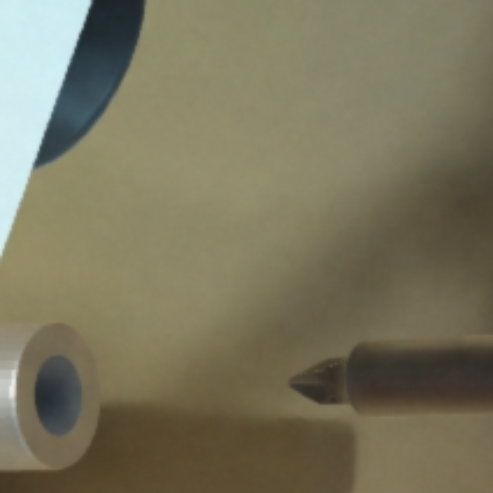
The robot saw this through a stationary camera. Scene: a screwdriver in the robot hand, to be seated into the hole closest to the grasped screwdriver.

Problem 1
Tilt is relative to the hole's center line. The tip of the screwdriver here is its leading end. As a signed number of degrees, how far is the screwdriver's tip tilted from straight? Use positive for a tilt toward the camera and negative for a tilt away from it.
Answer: -4°

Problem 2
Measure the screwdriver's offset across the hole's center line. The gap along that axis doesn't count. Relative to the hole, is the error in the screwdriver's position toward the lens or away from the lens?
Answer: Away from the lens

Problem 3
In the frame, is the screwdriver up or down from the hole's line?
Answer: It's up from the line in the frame.

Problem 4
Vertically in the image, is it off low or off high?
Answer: High

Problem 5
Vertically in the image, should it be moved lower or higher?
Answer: Lower
